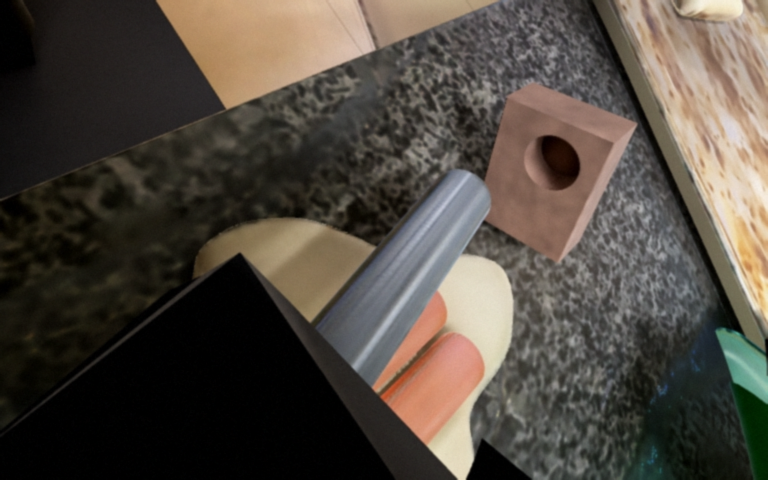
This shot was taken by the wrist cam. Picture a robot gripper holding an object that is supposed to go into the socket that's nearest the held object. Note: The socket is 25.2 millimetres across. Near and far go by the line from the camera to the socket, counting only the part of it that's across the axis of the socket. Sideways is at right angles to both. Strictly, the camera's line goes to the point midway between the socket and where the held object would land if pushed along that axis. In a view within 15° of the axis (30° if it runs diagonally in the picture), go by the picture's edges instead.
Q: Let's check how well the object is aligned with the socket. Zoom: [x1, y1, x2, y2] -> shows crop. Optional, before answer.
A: [240, 20, 630, 410]
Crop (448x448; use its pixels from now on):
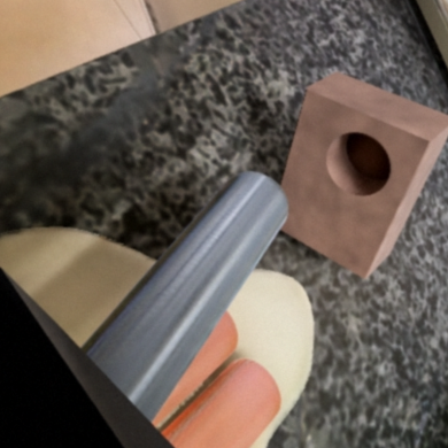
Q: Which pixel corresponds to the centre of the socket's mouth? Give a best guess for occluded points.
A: x=357, y=164
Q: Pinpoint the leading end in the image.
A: x=255, y=201
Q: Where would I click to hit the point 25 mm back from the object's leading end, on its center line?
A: x=223, y=243
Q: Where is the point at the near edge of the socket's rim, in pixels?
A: x=383, y=146
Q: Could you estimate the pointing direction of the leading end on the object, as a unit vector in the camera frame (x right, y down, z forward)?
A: [0.50, -0.57, 0.66]
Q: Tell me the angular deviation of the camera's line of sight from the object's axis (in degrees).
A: 39
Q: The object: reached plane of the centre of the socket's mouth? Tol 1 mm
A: no
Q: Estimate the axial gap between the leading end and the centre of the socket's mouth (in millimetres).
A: 48
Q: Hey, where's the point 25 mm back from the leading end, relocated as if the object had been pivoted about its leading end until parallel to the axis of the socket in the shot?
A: x=208, y=234
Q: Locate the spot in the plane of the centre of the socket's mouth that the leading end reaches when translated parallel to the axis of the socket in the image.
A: x=327, y=151
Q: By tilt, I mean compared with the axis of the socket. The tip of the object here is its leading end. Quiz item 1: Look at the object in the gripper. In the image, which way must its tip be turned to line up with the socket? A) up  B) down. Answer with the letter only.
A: B
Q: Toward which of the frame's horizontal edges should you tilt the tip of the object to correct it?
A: Toward the bottom edge
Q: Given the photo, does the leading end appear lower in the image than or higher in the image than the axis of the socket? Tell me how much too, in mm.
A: 11 mm higher
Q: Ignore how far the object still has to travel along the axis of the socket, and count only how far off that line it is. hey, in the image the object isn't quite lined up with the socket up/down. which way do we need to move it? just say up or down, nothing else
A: down
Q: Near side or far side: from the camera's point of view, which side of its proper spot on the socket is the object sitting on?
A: Far side
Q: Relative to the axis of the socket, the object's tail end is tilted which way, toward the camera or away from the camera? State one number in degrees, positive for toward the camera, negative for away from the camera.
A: 6
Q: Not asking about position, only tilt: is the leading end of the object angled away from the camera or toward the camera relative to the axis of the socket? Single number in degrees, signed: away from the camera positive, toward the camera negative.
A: 6
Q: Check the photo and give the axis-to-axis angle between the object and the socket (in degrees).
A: 13
